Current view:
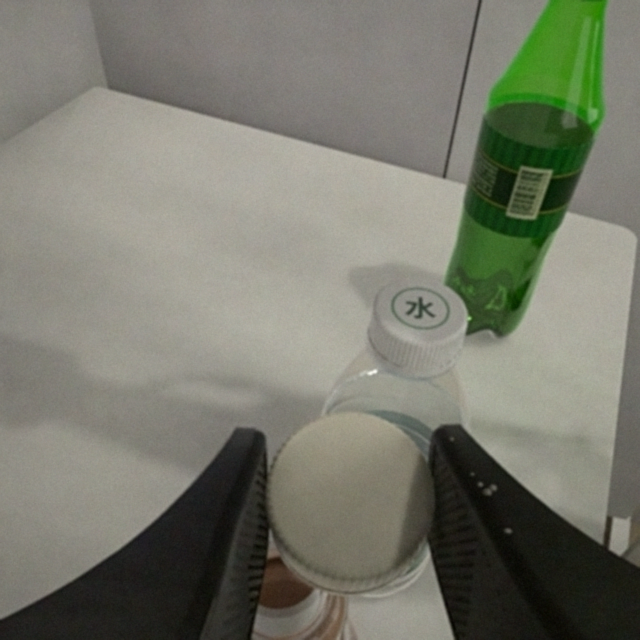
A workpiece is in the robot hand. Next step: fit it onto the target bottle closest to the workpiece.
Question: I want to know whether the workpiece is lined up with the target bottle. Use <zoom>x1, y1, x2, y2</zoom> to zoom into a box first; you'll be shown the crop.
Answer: <zoom>160, 250, 550, 640</zoom>
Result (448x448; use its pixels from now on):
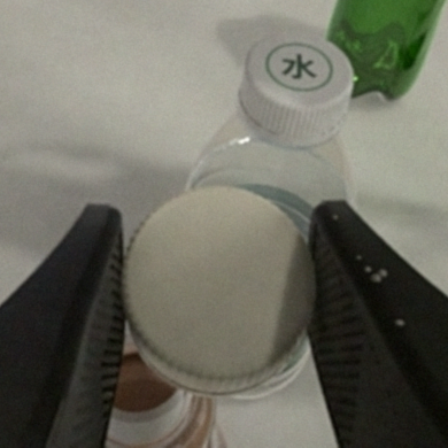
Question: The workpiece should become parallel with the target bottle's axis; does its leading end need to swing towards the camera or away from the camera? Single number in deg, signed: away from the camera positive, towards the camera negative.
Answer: -12
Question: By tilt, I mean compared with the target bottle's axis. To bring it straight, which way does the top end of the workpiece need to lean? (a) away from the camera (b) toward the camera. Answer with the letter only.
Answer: a
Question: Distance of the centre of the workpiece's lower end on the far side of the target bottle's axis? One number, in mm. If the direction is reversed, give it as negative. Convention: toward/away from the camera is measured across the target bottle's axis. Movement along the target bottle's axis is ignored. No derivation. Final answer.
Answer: -3.0
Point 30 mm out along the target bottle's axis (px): (134, 296)
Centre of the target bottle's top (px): (137, 361)
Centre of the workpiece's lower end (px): (215, 300)
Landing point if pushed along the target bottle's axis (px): (204, 379)
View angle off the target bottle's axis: 22 deg
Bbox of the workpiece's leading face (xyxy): [126, 215, 305, 397]
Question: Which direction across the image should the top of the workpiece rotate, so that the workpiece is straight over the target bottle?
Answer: Right
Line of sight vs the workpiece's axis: 15 deg
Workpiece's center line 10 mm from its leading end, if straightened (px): (219, 272)
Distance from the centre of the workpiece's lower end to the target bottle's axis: 15.0 mm
